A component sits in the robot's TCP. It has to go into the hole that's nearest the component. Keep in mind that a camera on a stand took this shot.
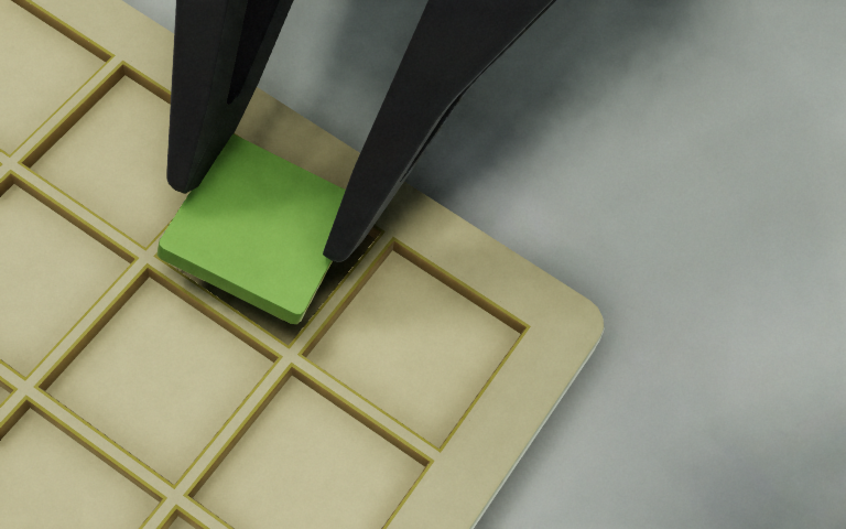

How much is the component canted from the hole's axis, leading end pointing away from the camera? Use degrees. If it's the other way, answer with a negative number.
-1
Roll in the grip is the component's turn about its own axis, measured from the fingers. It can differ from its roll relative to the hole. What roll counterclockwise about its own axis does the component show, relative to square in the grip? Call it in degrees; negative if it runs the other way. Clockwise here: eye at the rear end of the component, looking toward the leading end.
1
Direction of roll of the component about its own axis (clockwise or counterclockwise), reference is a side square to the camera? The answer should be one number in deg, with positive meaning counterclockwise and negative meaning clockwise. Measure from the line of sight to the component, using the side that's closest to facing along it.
-11
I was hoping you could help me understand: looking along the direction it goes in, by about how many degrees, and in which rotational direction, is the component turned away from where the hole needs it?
12° counterclockwise
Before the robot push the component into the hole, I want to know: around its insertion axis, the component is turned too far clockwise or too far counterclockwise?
Too far counterclockwise
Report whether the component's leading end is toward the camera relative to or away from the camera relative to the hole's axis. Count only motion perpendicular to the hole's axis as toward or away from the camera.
toward
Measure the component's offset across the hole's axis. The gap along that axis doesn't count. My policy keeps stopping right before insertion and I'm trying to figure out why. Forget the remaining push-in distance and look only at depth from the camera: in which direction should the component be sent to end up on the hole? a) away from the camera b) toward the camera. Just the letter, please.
a
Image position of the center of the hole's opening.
[271, 243]
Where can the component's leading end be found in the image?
[260, 232]
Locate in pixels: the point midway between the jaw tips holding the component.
[264, 217]
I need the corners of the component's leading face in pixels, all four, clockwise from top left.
[225, 143], [359, 210], [297, 328], [153, 257]
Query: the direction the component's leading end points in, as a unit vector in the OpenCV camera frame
[-0.26, 0.47, 0.84]
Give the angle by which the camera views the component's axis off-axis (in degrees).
31°
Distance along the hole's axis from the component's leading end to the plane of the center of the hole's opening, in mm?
6 mm
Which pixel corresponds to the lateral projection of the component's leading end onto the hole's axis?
[270, 225]
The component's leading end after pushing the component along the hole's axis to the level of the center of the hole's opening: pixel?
[260, 250]
